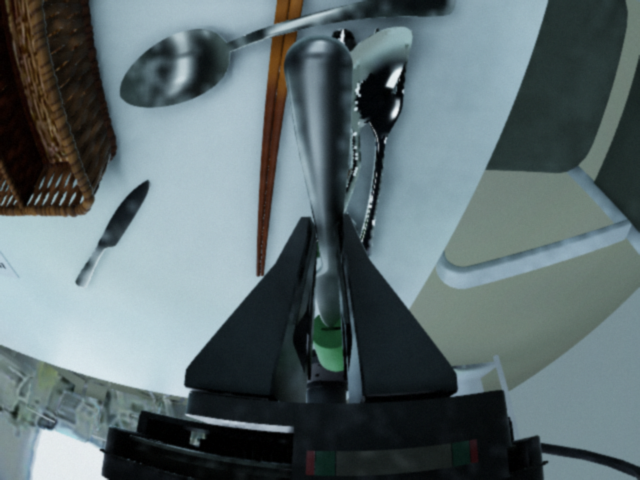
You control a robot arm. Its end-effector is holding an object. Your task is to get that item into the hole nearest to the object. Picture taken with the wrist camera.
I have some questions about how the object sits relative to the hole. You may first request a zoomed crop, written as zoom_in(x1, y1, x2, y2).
zoom_in(280, 260, 380, 360)
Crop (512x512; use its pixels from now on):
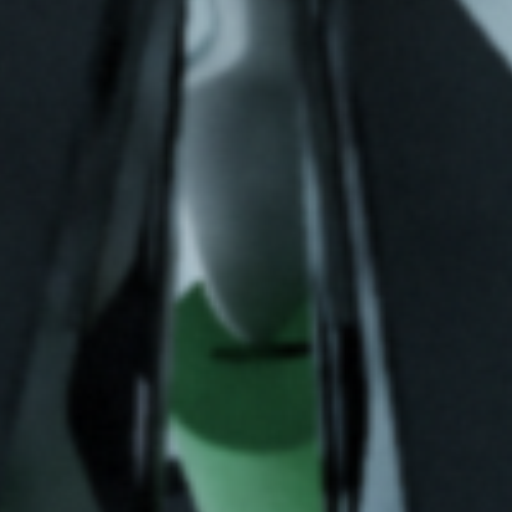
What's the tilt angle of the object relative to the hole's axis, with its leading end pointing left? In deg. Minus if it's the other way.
+2
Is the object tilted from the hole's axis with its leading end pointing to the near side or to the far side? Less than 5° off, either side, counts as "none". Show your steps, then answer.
If it were straight, the object would be seen about 29° from end-on
It's seen about 16° from end-on
Its back end leans 29 - 16 = 13° to the near side, so its leading end points to the far side
Answer: Far side
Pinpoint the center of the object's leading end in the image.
(262, 342)
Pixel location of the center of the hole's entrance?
(265, 352)
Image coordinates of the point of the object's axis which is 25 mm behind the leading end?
(258, 294)
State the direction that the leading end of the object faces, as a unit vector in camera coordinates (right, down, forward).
[0.06, 0.53, 0.85]
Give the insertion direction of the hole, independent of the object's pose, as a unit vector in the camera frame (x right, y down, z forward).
[0.13, 0.70, 0.71]
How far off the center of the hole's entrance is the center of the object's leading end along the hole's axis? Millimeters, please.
3.3 mm
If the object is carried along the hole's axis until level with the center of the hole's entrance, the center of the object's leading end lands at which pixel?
(264, 352)
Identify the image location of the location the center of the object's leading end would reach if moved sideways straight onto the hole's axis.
(263, 342)
